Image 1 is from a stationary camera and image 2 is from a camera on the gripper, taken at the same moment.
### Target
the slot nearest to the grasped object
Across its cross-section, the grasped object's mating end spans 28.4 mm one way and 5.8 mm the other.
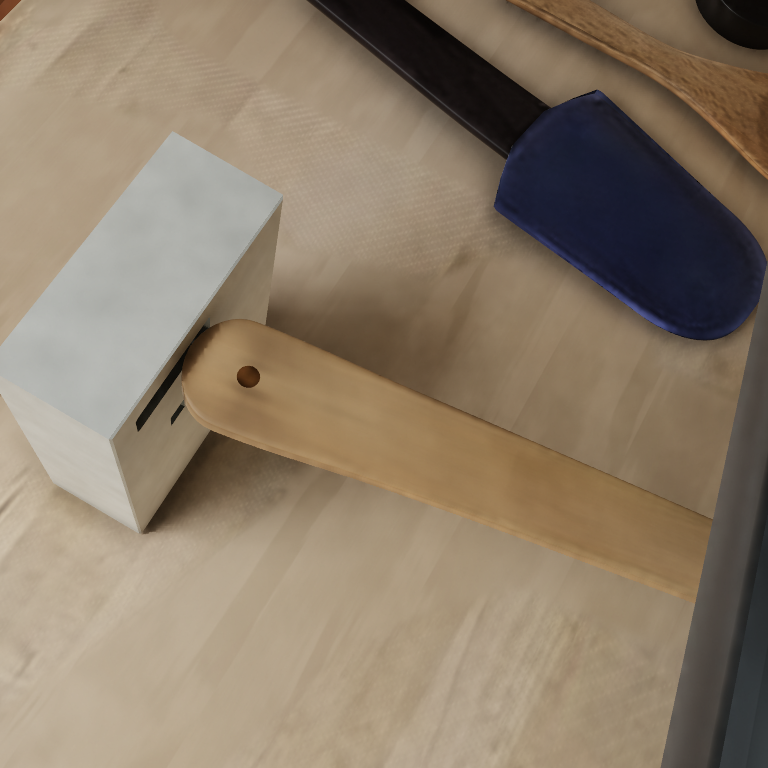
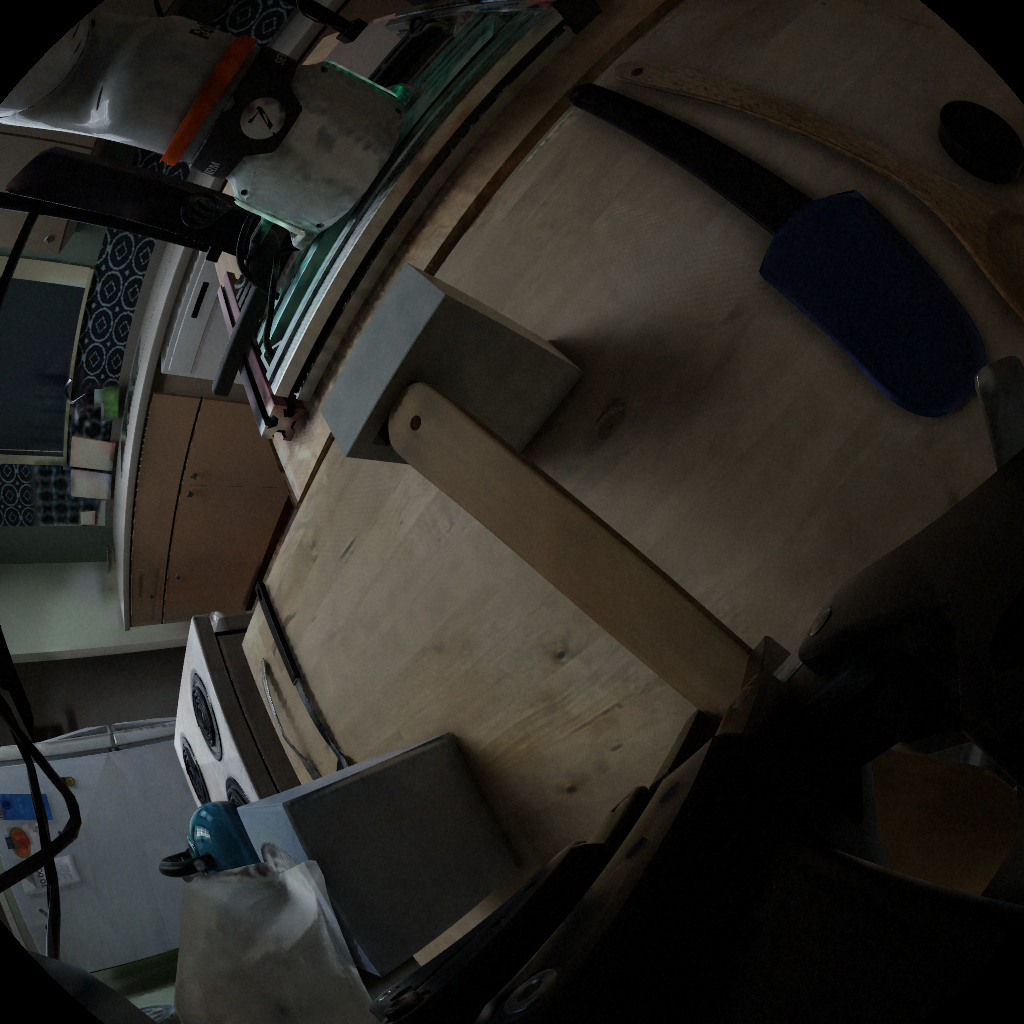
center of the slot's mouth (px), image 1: (174, 373)
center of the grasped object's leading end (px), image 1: (186, 356)
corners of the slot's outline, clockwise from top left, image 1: (210, 315), (209, 330), (137, 433), (135, 421)
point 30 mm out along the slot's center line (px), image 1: (281, 436)
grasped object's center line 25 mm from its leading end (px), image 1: (283, 395)
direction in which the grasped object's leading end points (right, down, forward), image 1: [-0.92, -0.37, -0.07]
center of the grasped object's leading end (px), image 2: (398, 405)
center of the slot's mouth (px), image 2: (398, 414)
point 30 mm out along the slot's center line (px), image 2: (434, 463)
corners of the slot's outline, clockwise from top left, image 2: (410, 379), (427, 384), (388, 446), (370, 444)
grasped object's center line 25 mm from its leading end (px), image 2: (436, 436)
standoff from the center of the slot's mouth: 0.8 mm
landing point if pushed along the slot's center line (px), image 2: (397, 404)
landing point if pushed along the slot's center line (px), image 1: (183, 354)
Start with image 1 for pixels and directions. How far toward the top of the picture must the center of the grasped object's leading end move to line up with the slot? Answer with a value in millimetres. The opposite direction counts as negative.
-5.1
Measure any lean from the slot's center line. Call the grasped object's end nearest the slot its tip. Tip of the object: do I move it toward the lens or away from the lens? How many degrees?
Away from the lens, 5°
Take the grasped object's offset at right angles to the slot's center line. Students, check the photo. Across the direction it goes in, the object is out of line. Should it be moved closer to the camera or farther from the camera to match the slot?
Farther
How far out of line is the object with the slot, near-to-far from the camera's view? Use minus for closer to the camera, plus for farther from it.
-1.8 mm
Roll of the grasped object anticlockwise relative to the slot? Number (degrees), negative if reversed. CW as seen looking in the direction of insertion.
1
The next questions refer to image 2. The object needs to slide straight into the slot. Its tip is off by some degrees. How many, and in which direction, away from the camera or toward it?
3 degrees, away from the camera.
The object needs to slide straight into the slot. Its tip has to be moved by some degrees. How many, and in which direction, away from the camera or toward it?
3 degrees, toward the camera.
